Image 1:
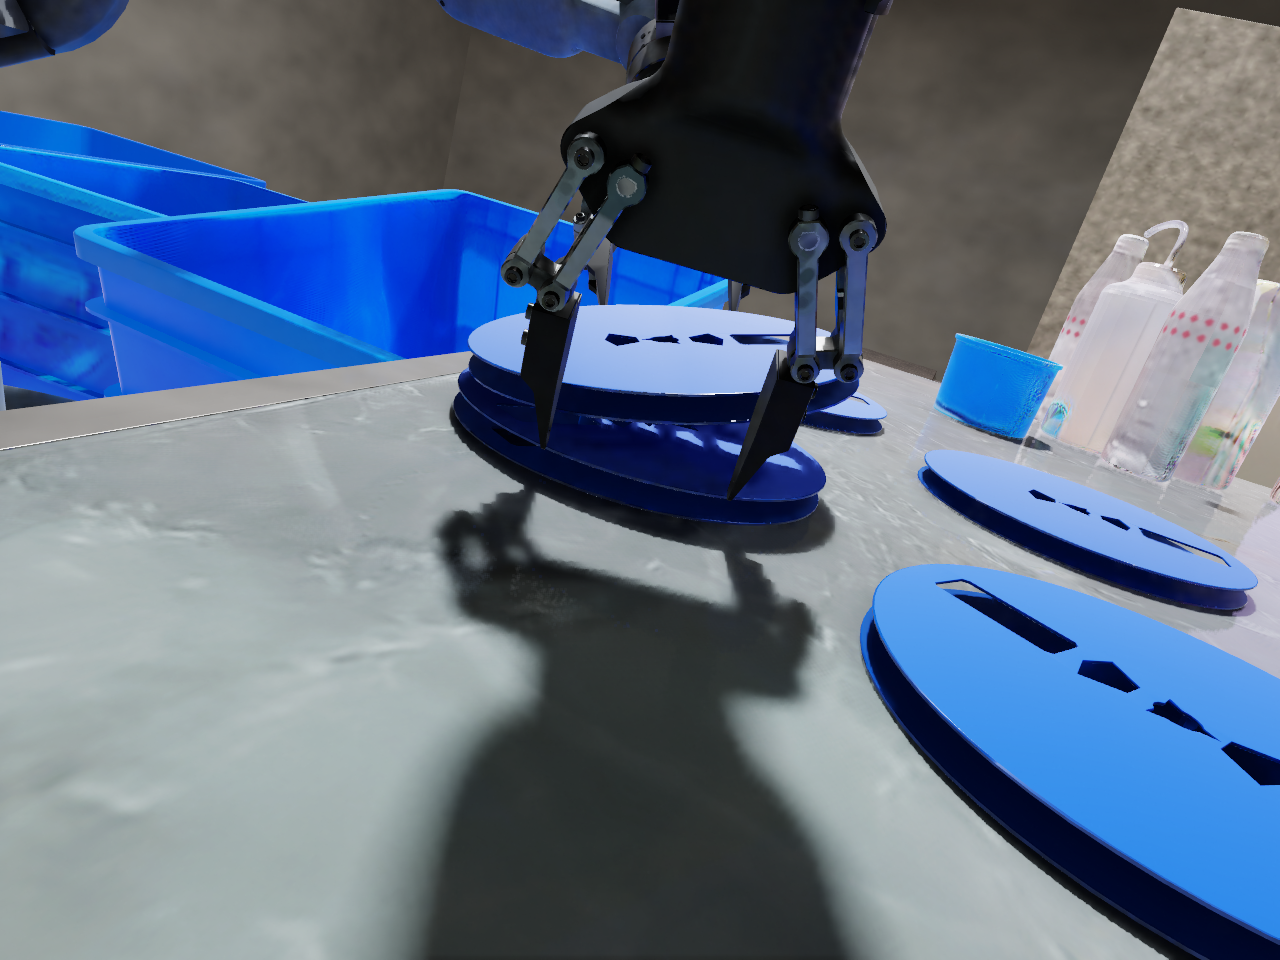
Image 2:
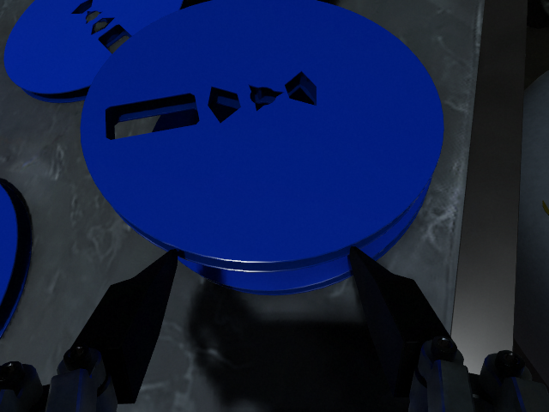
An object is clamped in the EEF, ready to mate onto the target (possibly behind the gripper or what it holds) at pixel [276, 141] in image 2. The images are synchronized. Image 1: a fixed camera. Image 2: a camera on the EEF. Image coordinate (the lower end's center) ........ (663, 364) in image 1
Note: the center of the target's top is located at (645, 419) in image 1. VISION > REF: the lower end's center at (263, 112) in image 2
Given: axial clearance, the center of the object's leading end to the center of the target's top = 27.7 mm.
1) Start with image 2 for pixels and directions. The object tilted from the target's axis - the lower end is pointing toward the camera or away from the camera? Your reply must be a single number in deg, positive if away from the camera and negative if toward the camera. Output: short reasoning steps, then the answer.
Lower end at (263, 112)
10 mm back along its center line: (263, 98)
If it were straight, that would be at (258, 99)
The difference has a component of 0.1 px away from the camera
At about 1.46 px/mm, that's 0.1 / 1.46 = 0.1 mm
Its tail end leans asin(0.1 / 10) = 1° that way, so its lower end points toward the camera
So: -1
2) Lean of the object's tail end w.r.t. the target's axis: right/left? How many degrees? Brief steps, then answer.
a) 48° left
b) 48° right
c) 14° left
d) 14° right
Lower end at (263, 112)
10 mm back along its center line: (263, 98)
If it were straight, that would be at (258, 99)
The difference has a component of 4.7 px right
At about 1.98 px/mm, that's 4.7 / 1.98 = 2.4 mm
Its tail end leans asin(2.4 / 10) = 14° that way, so its lower end points left
So: d
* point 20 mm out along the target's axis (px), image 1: (657, 379)
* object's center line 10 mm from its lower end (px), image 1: (664, 343)
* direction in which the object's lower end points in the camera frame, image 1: [-0.04, 0.92, 0.38]
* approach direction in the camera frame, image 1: [-0.26, 0.91, 0.32]
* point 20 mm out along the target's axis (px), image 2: (268, 120)
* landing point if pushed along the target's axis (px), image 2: (275, 142)
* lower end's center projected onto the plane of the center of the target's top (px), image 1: (647, 419)
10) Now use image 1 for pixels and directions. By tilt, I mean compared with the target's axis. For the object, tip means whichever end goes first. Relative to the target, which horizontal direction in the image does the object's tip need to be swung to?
Left
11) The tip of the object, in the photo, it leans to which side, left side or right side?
right
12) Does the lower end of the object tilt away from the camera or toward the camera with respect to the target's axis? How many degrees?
away, 4°
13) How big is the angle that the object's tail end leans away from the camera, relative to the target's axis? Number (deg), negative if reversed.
-4
